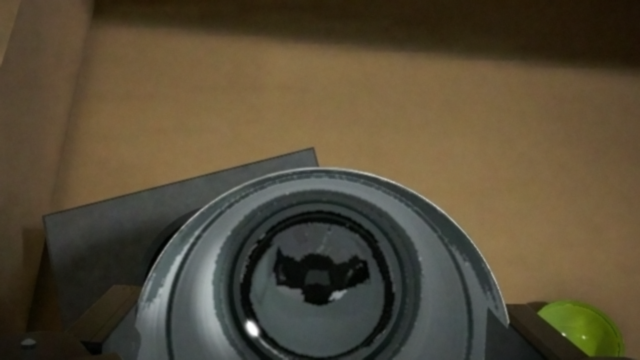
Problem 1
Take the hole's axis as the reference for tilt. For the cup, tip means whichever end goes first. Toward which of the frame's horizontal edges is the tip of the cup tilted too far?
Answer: Toward the top edge

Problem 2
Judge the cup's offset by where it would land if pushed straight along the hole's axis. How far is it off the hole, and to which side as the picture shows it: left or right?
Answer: 31.2 mm to the right

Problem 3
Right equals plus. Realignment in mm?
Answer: -31.2 mm
